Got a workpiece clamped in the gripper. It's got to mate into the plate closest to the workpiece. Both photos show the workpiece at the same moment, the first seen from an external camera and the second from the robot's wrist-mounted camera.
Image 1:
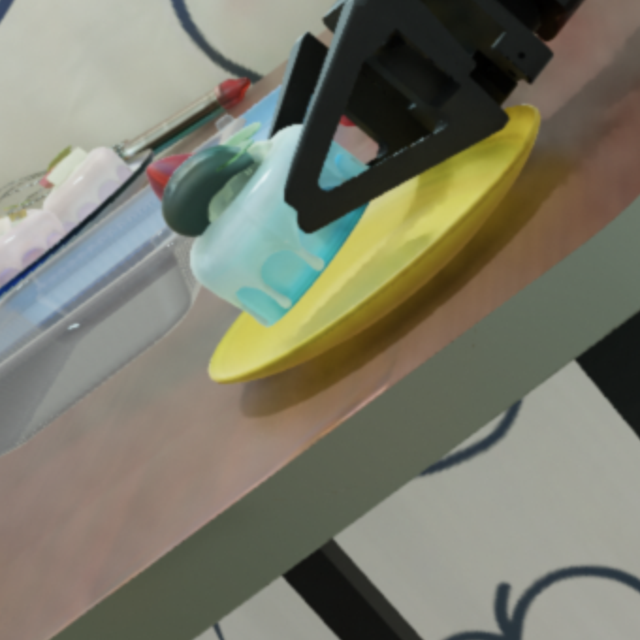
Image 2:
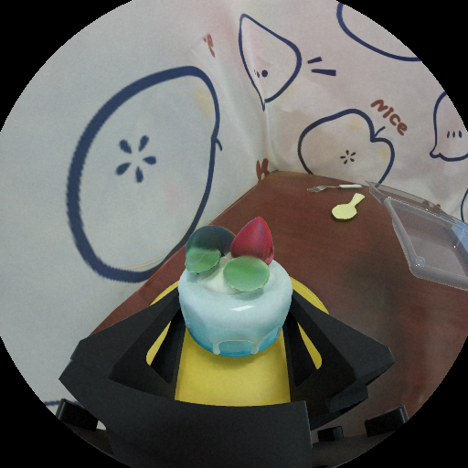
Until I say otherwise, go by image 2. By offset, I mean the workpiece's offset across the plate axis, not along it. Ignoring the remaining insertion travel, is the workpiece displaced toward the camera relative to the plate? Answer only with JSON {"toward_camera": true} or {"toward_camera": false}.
{"toward_camera": false}
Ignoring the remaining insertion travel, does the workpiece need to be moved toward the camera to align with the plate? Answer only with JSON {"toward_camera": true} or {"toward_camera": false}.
{"toward_camera": true}
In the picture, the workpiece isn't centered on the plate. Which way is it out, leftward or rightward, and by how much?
Rightward, 5.0 mm
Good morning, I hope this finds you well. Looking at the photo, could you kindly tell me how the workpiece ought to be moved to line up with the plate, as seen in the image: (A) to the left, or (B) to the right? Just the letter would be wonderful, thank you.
A
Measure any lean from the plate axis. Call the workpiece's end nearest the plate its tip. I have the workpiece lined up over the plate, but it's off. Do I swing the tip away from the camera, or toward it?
Away from the camera.
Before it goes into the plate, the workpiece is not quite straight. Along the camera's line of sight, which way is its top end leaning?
Away from the camera
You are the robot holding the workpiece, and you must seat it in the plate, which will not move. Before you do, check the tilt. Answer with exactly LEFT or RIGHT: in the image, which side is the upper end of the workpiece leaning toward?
RIGHT
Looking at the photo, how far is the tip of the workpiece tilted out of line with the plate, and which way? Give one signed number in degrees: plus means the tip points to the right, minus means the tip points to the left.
-7°
